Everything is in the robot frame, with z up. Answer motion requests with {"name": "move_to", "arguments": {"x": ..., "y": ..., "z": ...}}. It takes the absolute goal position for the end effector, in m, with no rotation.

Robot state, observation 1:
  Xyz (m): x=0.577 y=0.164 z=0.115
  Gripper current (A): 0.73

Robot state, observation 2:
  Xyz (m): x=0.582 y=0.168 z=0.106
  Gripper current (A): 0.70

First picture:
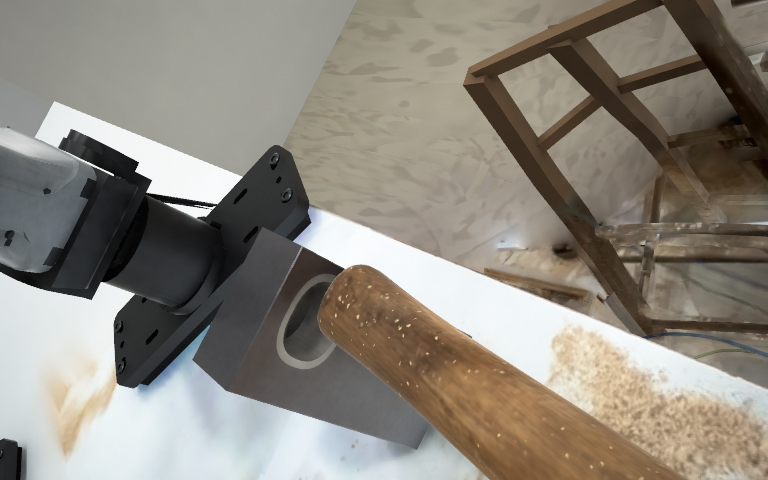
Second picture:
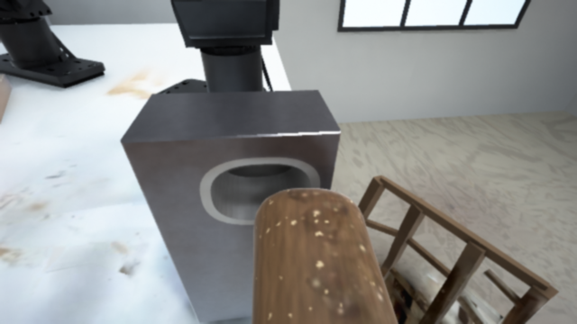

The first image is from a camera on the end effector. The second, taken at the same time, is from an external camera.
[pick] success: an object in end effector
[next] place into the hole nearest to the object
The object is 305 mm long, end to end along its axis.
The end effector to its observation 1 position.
{"name": "move_to", "arguments": {"x": 0.577, "y": 0.164, "z": 0.115}}
